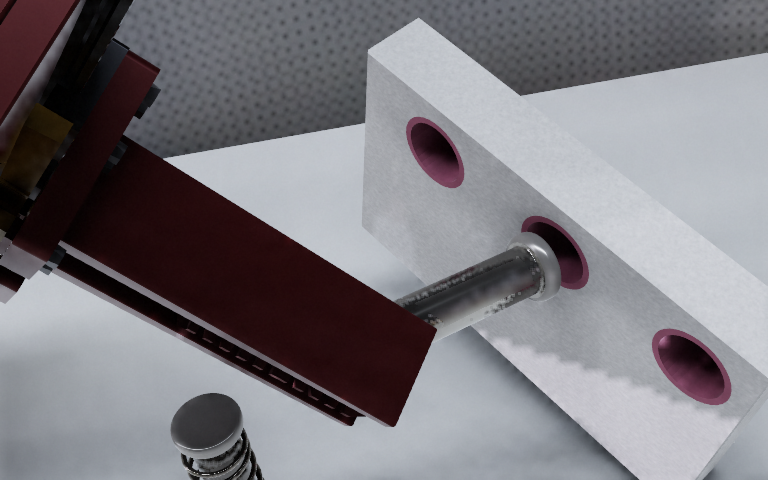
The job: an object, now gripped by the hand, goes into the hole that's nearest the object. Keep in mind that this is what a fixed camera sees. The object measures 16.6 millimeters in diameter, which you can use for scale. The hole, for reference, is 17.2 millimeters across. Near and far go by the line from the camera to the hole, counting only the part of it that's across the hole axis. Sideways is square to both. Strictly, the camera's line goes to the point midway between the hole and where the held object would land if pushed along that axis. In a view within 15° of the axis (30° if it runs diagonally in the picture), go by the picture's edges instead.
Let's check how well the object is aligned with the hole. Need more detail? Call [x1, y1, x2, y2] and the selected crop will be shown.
[370, 160, 590, 380]
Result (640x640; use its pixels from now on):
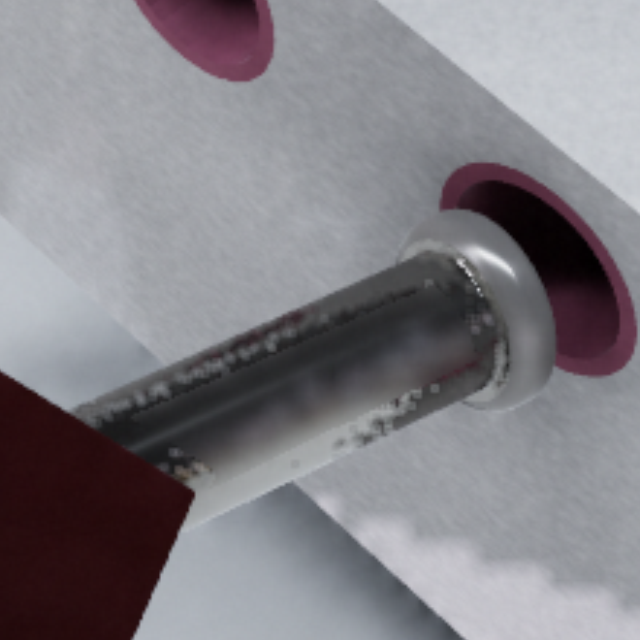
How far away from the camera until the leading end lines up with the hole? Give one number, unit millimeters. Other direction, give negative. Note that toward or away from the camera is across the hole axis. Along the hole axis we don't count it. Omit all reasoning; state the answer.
-0.2
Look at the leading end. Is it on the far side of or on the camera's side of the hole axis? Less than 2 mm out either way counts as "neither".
neither
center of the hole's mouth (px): (536, 270)
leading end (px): (490, 303)
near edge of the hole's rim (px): (580, 234)
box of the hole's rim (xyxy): [455, 180, 619, 358]
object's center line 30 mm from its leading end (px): (187, 442)
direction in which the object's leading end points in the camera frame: [0.83, -0.34, 0.45]
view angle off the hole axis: 59°
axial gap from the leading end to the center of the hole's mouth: 5.0 mm
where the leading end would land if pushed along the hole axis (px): (532, 268)
